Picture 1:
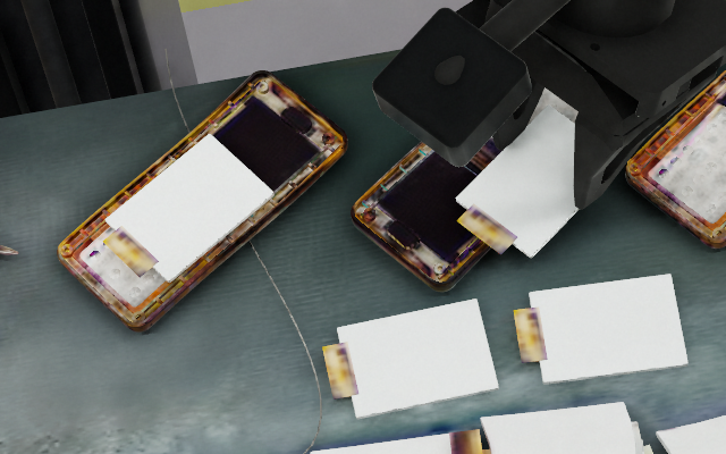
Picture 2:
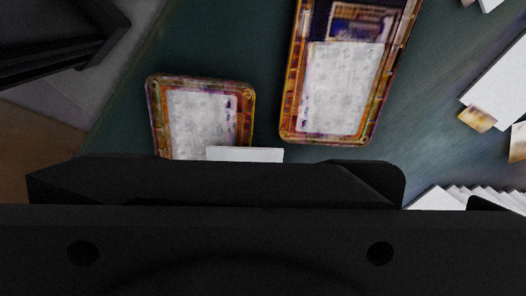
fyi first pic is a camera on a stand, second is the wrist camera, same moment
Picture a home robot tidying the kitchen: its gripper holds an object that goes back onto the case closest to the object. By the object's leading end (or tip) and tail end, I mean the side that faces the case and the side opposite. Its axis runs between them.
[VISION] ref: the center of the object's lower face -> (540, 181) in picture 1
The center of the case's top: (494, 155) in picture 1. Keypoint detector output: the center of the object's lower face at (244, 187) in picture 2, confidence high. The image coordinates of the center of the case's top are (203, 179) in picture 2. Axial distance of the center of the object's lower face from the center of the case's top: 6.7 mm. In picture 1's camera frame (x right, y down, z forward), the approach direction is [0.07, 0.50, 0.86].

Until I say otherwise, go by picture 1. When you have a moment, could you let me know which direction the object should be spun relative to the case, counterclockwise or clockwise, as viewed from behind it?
Clockwise

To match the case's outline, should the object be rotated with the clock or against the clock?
with

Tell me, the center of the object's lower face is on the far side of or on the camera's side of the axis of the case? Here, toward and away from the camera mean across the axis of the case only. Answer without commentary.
camera's side

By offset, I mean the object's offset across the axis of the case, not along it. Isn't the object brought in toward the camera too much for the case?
Yes
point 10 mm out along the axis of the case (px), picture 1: (494, 143)
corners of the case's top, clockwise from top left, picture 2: (139, 72), (257, 82), (243, 245), (167, 243)
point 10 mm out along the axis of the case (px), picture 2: (200, 189)
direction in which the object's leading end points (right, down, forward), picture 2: [-0.04, -0.55, 0.84]
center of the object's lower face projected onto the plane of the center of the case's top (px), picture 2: (244, 180)
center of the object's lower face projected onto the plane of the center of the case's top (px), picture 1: (540, 190)

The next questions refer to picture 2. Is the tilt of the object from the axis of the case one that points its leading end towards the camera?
yes

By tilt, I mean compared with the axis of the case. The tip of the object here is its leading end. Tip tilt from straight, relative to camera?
2° toward the camera.
